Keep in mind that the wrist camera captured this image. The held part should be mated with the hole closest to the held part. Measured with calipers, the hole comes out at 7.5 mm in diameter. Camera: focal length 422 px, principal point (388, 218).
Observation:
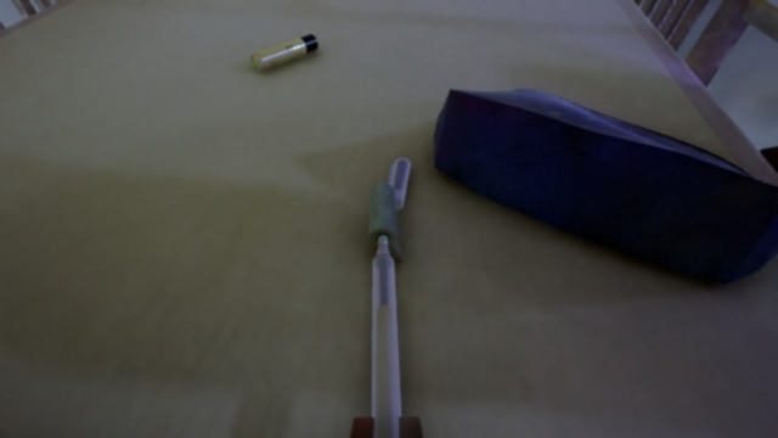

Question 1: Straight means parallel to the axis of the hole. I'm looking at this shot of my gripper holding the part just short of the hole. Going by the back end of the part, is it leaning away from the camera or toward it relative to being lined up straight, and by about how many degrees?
Toward the camera, 3°
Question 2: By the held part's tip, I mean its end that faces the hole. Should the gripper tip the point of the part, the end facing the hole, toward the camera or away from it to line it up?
Toward the camera
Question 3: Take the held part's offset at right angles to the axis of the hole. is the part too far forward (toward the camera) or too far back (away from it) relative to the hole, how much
too far forward, 1.8 mm
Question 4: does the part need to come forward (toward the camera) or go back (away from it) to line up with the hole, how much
back, 1.8 mm
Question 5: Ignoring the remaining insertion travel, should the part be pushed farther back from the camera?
Yes.
